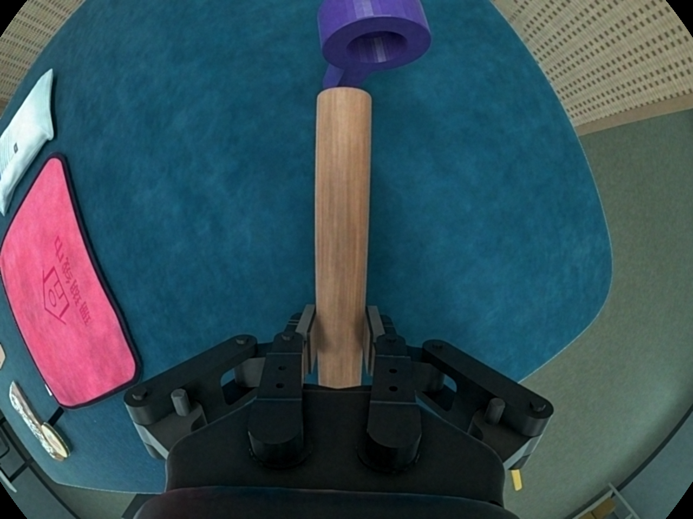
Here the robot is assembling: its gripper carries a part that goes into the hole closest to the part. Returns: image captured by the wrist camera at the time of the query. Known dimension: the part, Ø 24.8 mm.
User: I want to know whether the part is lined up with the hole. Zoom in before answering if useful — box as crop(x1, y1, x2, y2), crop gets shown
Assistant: crop(180, 30, 470, 320)
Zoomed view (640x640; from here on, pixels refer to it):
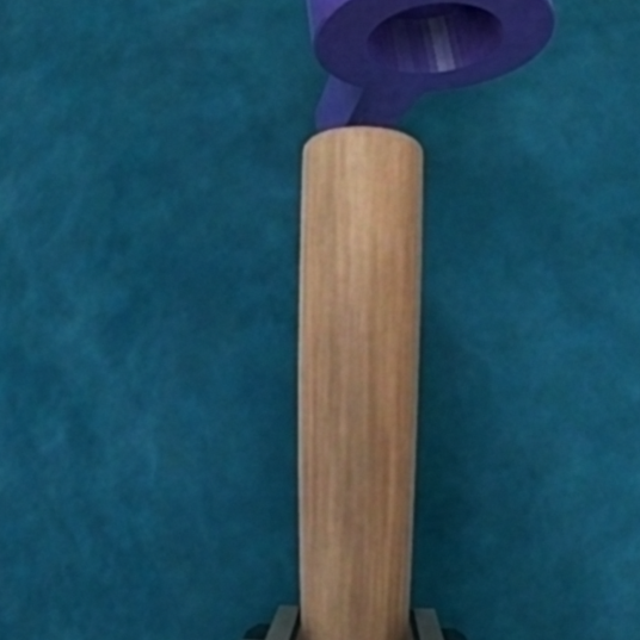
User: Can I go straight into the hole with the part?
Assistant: Not yet. Swing the part's back end 9° right and 5° towards the camera, pivoting on its leading end. Shift the part 19 mm right. Then slide it straight in.
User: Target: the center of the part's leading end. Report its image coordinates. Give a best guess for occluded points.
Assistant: (363, 141)
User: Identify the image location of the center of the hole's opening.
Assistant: (435, 40)
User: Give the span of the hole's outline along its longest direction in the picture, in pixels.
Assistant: 139 px
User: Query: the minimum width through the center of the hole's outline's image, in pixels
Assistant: 68 px
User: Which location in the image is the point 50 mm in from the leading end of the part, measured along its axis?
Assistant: (358, 372)
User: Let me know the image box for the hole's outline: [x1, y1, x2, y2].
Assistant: [366, 2, 504, 72]
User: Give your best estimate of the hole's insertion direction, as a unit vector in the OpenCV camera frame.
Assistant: [-0.13, -0.98, -0.16]
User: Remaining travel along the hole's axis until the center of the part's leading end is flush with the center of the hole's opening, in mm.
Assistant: 24 mm
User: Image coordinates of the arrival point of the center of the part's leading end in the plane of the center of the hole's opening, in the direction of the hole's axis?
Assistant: (349, 52)
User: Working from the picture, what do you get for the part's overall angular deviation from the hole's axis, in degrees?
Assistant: 11°
